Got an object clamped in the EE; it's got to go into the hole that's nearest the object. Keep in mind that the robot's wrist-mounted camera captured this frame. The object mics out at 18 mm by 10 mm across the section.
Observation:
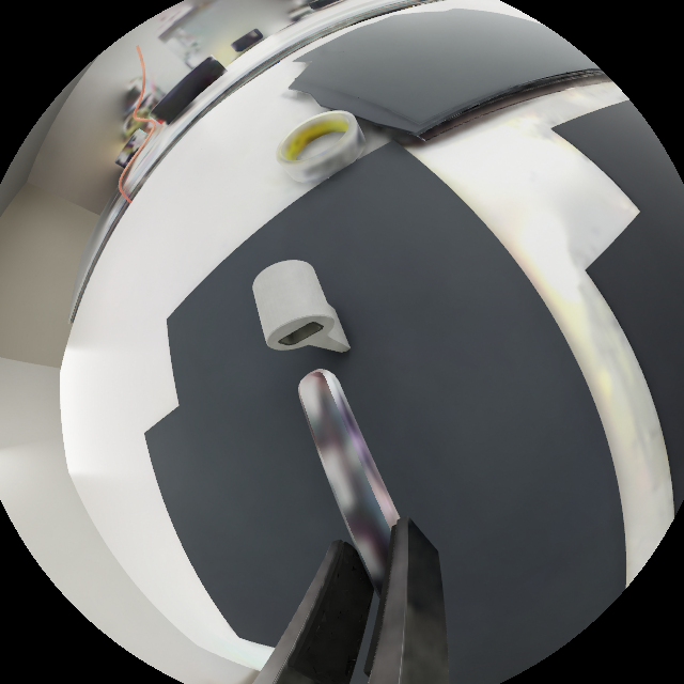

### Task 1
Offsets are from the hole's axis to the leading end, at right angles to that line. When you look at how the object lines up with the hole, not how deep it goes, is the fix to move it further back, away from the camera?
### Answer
Yes

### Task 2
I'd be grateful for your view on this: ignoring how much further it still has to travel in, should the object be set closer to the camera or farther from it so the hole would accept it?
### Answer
farther

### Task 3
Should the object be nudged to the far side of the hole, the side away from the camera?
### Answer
Yes

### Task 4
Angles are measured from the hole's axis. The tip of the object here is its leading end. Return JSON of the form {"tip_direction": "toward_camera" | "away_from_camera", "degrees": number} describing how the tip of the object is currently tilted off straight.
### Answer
{"tip_direction": "away_from_camera", "degrees": 19}
